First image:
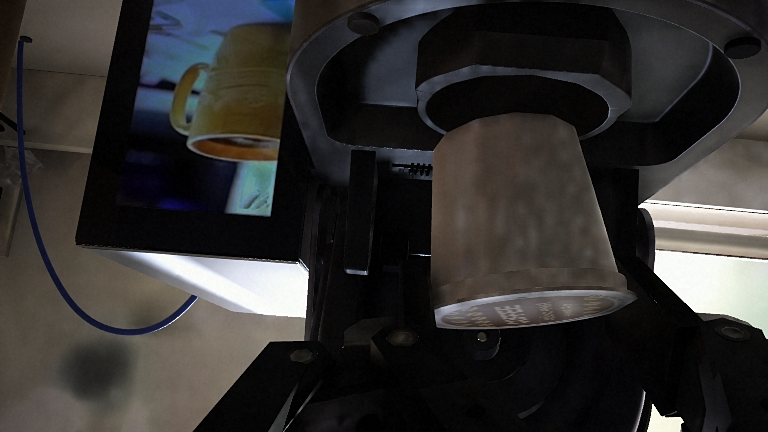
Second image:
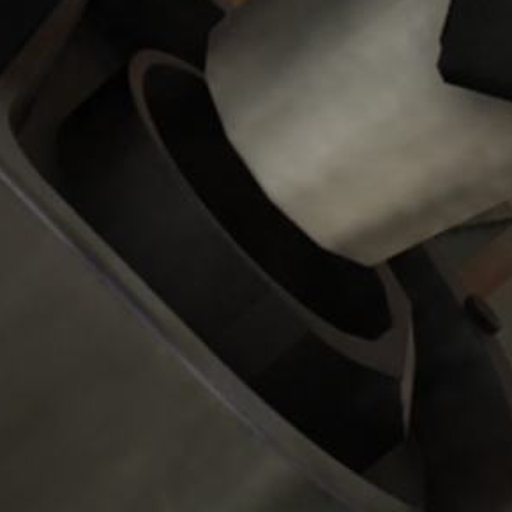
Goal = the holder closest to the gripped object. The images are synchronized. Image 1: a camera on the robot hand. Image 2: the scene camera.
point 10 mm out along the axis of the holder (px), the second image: (324, 153)
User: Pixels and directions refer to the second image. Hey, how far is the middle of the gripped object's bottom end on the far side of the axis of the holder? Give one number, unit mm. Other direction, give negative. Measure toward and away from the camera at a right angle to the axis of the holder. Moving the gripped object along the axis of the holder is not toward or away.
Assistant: 2
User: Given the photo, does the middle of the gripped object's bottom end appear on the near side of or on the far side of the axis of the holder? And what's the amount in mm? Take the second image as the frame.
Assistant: far side, 2 mm
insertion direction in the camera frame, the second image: [-0.72, 0.62, 0.30]
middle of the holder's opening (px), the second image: (267, 202)
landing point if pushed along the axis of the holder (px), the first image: (504, 116)
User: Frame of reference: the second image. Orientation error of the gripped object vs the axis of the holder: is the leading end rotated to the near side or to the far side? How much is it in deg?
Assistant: far side, 7°
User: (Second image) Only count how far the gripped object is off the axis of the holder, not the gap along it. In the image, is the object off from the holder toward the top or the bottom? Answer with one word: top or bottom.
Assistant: top
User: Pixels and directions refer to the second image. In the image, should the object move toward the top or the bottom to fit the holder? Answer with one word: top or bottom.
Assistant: bottom
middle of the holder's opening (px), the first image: (515, 113)
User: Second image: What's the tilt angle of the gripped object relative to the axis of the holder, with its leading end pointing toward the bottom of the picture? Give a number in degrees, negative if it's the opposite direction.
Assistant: -5
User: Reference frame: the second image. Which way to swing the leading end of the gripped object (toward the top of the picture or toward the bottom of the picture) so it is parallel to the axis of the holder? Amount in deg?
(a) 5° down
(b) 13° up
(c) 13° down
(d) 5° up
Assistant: a
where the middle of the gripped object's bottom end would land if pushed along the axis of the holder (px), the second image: (256, 183)
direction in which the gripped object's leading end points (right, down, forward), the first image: [-0.06, -0.95, 0.31]
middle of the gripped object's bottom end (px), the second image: (299, 146)
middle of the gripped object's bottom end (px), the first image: (504, 143)
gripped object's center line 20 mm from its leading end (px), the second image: (419, 60)
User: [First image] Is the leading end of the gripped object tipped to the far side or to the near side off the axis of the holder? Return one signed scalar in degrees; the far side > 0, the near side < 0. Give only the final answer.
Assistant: 2
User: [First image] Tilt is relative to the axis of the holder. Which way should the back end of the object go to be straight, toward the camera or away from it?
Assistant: Away from the camera, by 2°.
